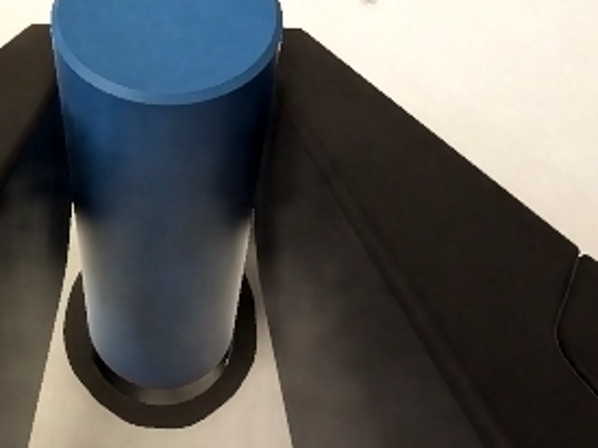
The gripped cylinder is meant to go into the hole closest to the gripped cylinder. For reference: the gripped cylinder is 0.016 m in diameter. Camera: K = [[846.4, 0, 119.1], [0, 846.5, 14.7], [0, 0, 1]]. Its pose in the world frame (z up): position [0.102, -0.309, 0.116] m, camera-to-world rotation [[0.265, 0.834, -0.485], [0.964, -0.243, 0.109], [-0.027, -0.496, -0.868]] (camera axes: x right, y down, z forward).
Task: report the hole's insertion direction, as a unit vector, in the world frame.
[0.00, 0.00, -1.00]
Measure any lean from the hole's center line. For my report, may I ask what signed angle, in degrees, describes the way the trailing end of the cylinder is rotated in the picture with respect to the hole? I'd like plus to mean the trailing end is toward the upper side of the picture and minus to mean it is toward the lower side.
+14°
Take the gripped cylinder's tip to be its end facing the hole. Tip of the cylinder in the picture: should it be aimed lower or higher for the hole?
higher
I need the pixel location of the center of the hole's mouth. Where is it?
(160, 322)
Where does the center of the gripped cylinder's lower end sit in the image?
(160, 316)
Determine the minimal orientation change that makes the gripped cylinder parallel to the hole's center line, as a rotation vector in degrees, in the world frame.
[4, 13, 0]
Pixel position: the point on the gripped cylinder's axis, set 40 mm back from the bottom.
(164, 90)
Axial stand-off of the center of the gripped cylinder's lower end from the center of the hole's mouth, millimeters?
Hard to tell from nearly end-on: probably 0 to 10 mm. A side view would help.
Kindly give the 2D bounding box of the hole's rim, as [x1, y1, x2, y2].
[85, 247, 235, 405]
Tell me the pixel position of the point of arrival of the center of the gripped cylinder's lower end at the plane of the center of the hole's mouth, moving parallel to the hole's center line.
(160, 321)
